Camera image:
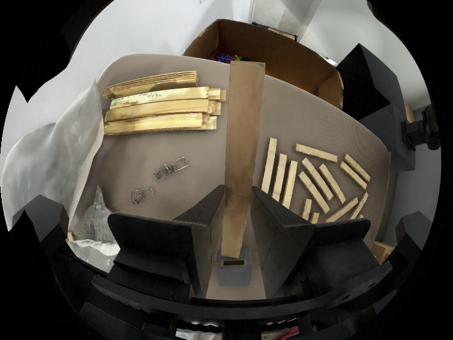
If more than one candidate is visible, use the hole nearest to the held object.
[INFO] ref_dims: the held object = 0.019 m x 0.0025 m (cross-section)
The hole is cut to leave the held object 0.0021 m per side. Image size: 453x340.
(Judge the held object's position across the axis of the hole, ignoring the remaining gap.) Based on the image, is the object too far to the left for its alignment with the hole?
Yes
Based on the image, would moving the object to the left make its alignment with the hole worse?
Yes
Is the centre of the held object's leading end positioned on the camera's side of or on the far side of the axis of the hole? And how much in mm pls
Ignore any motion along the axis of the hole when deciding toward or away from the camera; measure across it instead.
3 mm to the far side
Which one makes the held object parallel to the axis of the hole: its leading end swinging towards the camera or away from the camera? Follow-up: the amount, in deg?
5° towards
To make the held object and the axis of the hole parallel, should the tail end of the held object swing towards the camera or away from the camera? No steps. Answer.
away
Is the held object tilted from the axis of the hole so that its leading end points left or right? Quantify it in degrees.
4° left
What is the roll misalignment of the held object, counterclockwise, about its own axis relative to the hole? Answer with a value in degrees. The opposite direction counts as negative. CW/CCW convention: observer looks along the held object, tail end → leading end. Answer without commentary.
-12
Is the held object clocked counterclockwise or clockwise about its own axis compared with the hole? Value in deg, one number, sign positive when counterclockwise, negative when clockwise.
-12
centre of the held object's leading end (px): (230, 256)
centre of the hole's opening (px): (233, 262)
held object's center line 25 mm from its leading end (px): (231, 243)
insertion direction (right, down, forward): [0.03, 0.93, 0.38]
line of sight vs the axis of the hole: 34°
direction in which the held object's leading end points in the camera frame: [-0.05, 0.88, 0.46]
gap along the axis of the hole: 10 mm
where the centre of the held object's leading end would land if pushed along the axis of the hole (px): (230, 260)
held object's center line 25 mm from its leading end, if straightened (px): (229, 241)
